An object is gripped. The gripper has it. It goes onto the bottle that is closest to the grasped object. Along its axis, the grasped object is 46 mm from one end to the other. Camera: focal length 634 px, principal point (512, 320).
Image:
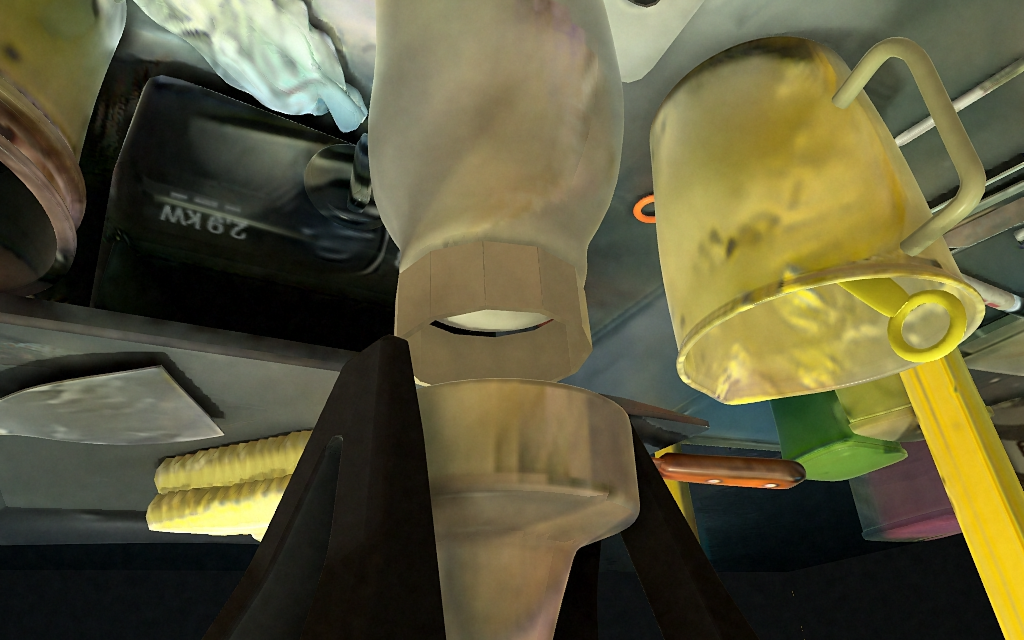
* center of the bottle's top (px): (492, 356)
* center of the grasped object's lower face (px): (497, 426)
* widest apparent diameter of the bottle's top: 196 px
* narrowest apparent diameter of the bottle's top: 89 px
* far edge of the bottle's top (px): (494, 395)
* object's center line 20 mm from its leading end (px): (503, 550)
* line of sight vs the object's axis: 68.5°

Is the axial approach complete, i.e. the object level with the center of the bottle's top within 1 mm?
no
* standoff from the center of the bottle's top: 18 mm
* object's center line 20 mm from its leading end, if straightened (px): (503, 550)
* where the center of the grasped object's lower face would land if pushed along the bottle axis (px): (492, 332)

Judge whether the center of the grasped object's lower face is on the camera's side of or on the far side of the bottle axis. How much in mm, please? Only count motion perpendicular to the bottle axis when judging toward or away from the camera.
10 mm to the camera's side

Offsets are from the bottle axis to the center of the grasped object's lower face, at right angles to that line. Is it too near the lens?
Yes

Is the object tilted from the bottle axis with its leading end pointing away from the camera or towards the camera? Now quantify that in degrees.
1.1° away
